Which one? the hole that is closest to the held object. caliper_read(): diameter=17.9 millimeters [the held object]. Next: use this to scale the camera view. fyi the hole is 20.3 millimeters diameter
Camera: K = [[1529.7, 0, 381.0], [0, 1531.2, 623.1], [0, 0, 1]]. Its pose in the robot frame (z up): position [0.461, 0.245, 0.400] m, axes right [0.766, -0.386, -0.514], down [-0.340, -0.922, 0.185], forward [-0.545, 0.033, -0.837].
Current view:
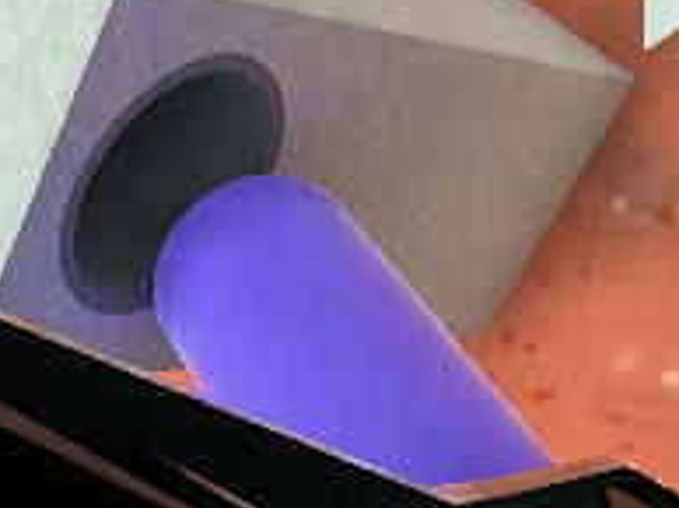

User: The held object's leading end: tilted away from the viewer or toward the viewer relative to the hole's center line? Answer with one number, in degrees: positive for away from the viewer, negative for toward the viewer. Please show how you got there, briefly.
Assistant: If it were straight, the held object would be seen about 61° from end-on
It's seen about 37° from end-on
Its back end leans 61 - 37 = 24° toward the viewer, so its leading end points away from the viewer
Answer: 24
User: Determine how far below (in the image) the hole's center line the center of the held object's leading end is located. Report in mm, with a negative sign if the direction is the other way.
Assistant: 0.9
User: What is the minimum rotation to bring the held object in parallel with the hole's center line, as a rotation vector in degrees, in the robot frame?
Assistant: [23, 13, -1]
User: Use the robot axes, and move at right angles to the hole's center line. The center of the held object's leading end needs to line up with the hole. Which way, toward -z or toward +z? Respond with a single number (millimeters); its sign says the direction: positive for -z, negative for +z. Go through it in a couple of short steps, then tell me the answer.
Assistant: Move toward the bottom of the picture ≈ -0.9 mm, along [-0.82, -0.45, 0.36]
Move away from the viewer ≈ -10.7 mm, along [-0.32, -0.18, -0.93]
z: -0.9 × 0.36 + -10.7 × -0.93 = 9.6 mm
Answer: -9.6
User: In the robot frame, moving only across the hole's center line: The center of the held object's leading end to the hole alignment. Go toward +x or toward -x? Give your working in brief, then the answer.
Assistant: Move toward the bottom of the picture ≈ -0.9 mm, along [-0.82, -0.45, 0.36]
Move away from the viewer ≈ -10.7 mm, along [-0.32, -0.18, -0.93]
x: -0.9 × -0.82 + -10.7 × -0.32 = 4.2 mm
Answer: +x
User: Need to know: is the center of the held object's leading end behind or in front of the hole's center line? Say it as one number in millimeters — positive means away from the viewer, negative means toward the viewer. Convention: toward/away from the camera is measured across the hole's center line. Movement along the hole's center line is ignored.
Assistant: 10.7
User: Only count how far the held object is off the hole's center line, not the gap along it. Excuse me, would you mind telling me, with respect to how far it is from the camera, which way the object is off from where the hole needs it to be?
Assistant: Too far from the camera
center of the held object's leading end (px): (251, 268)
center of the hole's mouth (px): (176, 190)
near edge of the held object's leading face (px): (184, 202)
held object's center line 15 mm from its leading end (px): (322, 365)
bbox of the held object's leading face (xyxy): [148, 168, 349, 360]
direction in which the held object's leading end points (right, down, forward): [-0.42, -0.65, 0.64]
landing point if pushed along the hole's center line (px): (224, 245)
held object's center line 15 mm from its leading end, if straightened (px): (378, 375)
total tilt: 26°
